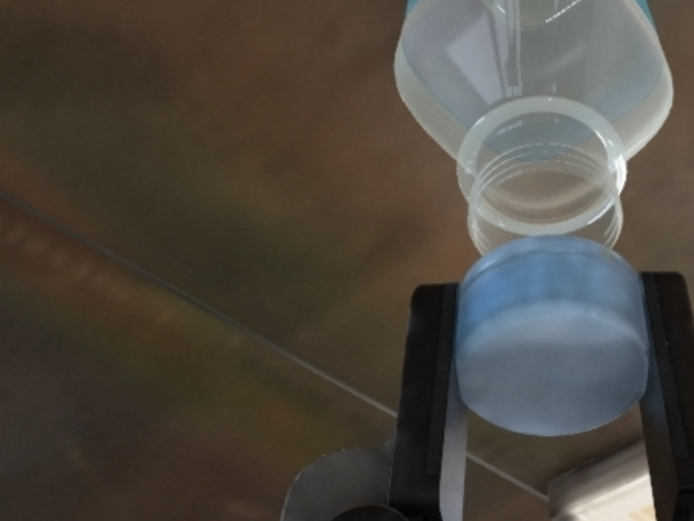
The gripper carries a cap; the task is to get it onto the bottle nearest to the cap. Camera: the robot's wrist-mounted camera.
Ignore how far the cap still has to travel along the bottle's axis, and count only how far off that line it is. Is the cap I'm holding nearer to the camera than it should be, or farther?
It's farther than it should be.
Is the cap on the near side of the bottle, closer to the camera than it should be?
No
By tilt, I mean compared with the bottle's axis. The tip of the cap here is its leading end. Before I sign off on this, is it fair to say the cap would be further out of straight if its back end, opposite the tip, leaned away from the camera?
No
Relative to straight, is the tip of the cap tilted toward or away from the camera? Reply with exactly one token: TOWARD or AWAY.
AWAY
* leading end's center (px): [551, 304]
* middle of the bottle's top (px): [546, 227]
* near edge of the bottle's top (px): [542, 164]
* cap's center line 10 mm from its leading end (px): [552, 350]
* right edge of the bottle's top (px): [623, 223]
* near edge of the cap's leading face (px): [547, 232]
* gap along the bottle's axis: 12.7 mm
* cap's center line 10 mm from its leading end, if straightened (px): [554, 352]
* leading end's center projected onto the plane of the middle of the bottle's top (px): [548, 252]
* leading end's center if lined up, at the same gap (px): [549, 279]
